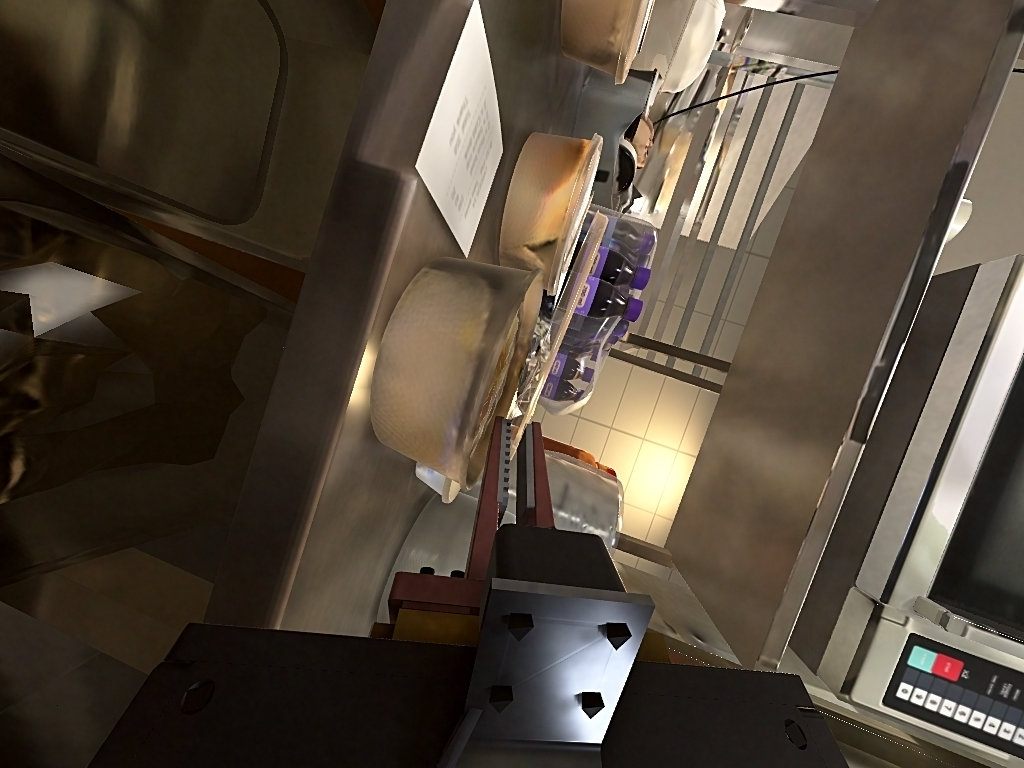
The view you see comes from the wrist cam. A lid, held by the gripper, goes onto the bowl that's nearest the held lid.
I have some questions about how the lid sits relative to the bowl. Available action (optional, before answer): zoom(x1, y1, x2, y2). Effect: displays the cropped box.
zoom(240, 0, 870, 630)
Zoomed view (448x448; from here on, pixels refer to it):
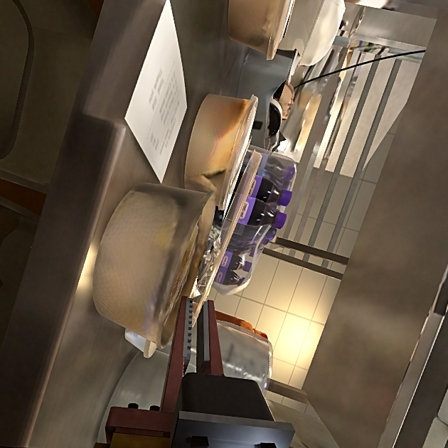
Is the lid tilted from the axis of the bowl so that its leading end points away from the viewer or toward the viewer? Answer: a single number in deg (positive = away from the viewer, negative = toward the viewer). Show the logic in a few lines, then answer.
If it were straight, the lid would be seen about 88° from end-on
It's seen about 89° from end-on
Its tail end leans 89 - 88 = 1° away from the viewer, so its leading end points toward the viewer
Final answer: -1
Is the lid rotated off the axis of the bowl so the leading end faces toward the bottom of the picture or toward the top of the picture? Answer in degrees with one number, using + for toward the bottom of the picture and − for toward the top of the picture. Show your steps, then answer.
Leading end at [218, 244]
10 mm back along its center line: [229, 248]
If it were straight, that would be at [229, 247]
The difference has a component of 0.7 px toward the bottom of the picture
At about 1.18 px/mm, that's 0.7 / 1.18 = 0.6 mm
Its tail end leans asin(0.6 / 10) = 3° that way, so its leading end points toward the top of the picture
Final answer: -3
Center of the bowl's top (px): [191, 271]
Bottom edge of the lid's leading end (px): [186, 323]
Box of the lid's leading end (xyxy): [184, 149, 254, 326]
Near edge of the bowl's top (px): [175, 275]
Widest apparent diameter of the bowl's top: 167 px
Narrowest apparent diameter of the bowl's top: 20 px
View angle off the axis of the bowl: 84 degrees
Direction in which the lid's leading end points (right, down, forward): [-0.93, -0.37, 0.08]
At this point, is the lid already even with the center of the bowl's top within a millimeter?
No
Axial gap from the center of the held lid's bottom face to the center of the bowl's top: 15.5 mm
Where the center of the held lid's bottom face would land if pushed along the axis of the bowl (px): [201, 238]
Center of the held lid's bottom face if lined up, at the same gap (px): [207, 277]
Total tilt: 4 degrees
